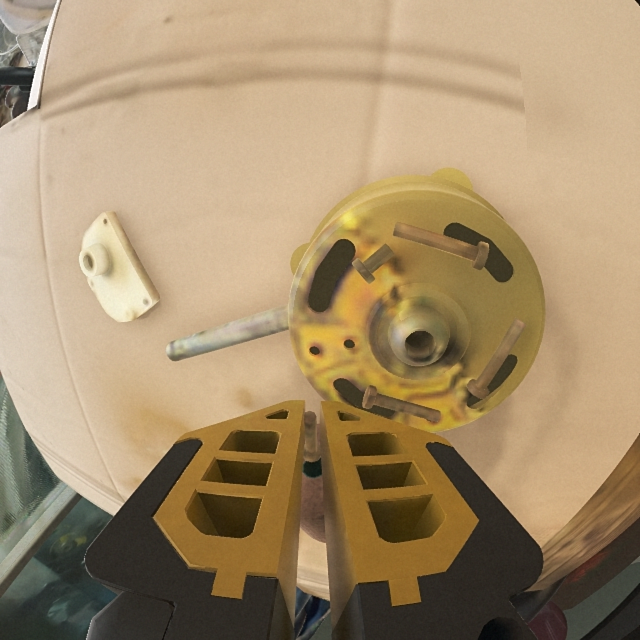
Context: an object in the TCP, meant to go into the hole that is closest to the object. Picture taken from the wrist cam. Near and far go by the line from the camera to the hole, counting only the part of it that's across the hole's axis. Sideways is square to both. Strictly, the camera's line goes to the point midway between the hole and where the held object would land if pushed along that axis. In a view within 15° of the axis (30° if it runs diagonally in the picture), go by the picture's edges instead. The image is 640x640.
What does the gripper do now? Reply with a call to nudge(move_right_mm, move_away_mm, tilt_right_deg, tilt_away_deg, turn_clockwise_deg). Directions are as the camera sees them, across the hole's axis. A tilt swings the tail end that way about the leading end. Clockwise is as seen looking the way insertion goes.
nudge(-1.5, -2.3, -11, 11, 0)
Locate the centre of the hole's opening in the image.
[314, 466]
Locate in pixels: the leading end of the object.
[311, 453]
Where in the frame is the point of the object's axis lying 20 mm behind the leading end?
[310, 423]
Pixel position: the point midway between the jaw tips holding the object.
[311, 413]
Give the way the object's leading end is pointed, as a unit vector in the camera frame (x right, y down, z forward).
[0.00, 0.75, 0.66]
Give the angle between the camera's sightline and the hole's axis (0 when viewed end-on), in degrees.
32°
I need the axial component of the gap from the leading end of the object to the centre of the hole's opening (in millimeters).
4.8 mm
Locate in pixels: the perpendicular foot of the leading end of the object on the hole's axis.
[310, 460]
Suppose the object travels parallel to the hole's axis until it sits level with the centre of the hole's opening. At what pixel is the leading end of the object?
[315, 460]
